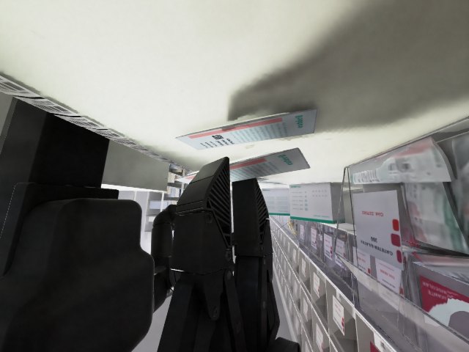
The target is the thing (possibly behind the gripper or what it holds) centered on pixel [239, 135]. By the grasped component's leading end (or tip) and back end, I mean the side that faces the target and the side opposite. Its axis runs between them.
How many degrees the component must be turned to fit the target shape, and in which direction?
11° clockwise
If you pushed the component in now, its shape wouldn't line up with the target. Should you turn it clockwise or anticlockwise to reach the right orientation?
Turn it clockwise.
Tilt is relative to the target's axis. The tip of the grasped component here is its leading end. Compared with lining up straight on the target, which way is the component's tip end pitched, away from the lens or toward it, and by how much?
Away from the lens, 9°
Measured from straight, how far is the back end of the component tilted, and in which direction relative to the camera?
9°, toward the camera
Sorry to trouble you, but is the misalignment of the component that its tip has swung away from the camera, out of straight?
Yes
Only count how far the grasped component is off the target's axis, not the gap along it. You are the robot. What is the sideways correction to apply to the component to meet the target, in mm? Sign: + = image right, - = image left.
+6.1 mm
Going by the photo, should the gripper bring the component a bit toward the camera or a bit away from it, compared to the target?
A bit toward the camera, 5.0 mm.
